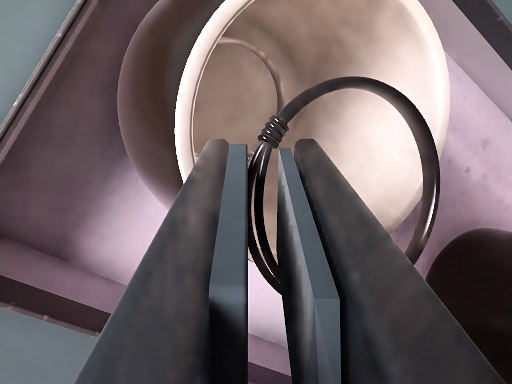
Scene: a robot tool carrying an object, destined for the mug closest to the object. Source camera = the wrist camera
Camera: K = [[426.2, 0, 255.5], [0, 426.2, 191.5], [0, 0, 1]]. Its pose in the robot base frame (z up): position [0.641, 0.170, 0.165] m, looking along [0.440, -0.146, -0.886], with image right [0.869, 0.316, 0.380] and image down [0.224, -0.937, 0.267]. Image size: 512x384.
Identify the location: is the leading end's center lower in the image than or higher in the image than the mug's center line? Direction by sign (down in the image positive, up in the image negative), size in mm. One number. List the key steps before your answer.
Leading end at [343, 198], mug at [331, 128]
Gap along the axis ≈ 15.7 mm
Pushed straight in, it lands at [305, 179]
Its miss has a component of 56.4 px down in the image
Scale that way ≈ 4.39 px/mm
Offset = 56.4 / 4.39 = 12.8 mm
Answer: 12.8

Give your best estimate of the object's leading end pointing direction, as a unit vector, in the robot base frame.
[-0.04, -0.16, -0.99]

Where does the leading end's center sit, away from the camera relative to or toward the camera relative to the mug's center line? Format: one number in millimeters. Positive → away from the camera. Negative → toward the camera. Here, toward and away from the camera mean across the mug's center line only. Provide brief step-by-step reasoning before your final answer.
Leading end at [343, 198], mug at [331, 128]
Gap along the axis ≈ 15.7 mm
Pushed straight in, it lands at [305, 179]
Its miss has a component of 6.7 px toward the camera
Scale that way ≈ 3.68 px/mm
Offset = 6.7 / 3.68 = 1.8 mm
Answer: -1.8

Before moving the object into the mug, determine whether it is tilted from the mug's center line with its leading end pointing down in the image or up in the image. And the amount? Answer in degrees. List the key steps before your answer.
Leading end at [343, 198]
10 mm back along its center line: [379, 205]
If it were straight, that would be at [374, 213]
The difference has a component of 9.1 px up in the image
At about 5.63 px/mm, that's 9.1 / 5.63 = 1.6 mm
Its back end leans asin(1.6 / 10) = 9° that way, so its leading end points down in the image
Answer: down, 9°

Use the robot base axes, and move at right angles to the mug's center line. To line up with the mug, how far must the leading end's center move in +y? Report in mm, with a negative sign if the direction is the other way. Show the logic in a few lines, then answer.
Move down in the image ≈ -12.8 mm, along [-0.03, -1.00, 0.00]
Move away from the camera ≈ 1.8 mm, along [1.00, -0.03, 0.00]
y: -12.8 × -1.0 + 1.8 × -0.03 = 12.7 mm
Answer: 12.7

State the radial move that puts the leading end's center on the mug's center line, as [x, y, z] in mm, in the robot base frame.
[2.2, 12.8, 0.0]

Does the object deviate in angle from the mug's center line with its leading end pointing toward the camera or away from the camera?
toward

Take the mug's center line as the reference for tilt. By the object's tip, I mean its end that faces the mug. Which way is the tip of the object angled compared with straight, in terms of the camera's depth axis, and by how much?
Toward the camera, 2°

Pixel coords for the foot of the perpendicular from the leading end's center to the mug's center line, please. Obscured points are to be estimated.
[374, 139]
